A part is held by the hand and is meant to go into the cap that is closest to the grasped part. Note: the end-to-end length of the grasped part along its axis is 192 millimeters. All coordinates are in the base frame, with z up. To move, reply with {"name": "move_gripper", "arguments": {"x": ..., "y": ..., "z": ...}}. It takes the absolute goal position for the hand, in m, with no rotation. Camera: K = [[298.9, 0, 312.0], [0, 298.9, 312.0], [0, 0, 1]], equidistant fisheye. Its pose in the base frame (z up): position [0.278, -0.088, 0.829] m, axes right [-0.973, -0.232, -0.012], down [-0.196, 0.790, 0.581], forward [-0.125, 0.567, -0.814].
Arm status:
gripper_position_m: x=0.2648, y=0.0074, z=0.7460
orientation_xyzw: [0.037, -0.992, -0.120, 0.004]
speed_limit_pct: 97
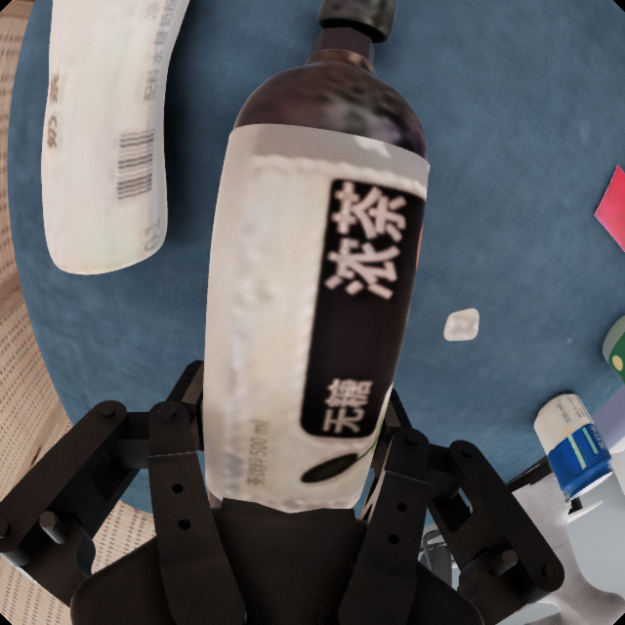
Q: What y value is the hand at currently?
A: 0.0074 m
